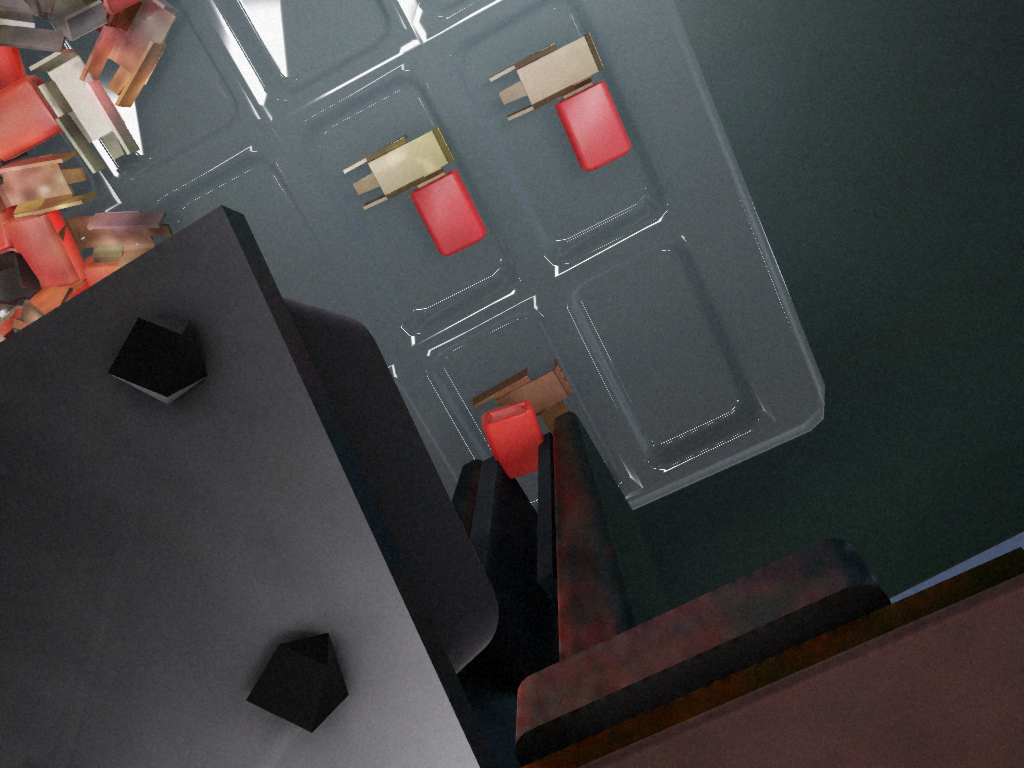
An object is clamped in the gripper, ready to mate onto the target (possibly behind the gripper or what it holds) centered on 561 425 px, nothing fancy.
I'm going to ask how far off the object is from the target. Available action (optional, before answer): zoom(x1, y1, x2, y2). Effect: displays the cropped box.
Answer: zoom(380, 280, 620, 520)
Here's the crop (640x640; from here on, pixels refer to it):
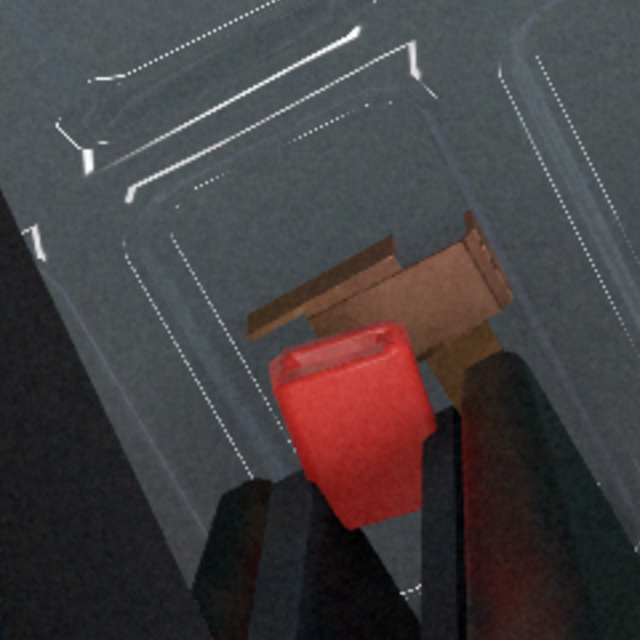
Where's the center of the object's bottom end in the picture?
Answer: (361, 406)
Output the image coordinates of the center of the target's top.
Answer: (483, 388)
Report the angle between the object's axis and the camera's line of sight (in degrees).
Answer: 34.5
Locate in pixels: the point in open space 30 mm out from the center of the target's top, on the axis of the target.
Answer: (532, 623)
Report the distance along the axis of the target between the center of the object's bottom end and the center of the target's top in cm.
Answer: 1.02 cm
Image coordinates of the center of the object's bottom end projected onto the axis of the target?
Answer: (497, 458)
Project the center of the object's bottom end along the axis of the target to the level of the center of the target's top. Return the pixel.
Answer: (355, 340)
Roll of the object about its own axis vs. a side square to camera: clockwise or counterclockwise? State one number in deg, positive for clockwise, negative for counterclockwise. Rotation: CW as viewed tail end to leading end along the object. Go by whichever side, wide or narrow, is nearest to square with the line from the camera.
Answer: -8.6
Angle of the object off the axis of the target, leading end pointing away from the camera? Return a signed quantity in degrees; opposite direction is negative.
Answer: -10.5
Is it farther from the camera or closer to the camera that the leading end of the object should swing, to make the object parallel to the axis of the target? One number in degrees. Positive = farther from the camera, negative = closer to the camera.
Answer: 10.5
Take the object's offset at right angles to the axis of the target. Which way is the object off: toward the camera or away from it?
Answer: Toward the camera, 4.6 mm.
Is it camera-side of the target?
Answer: Yes.
